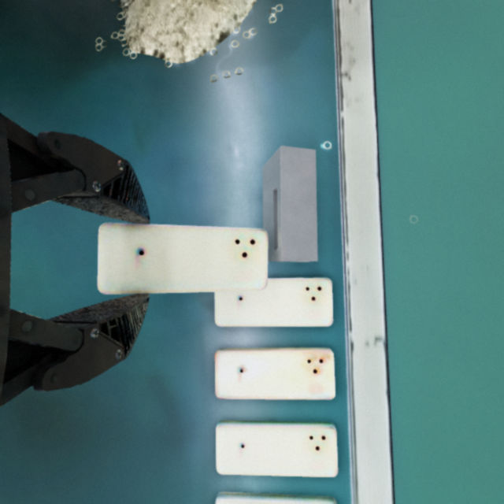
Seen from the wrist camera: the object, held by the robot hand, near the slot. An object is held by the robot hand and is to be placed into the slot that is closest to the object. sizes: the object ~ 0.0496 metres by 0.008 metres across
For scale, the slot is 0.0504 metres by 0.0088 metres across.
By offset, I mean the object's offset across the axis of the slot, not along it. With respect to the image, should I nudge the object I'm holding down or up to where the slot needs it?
up
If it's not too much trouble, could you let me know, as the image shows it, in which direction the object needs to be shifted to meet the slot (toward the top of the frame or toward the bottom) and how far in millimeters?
Toward the top of the frame, 33.3 mm
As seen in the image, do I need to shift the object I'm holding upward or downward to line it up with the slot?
upward
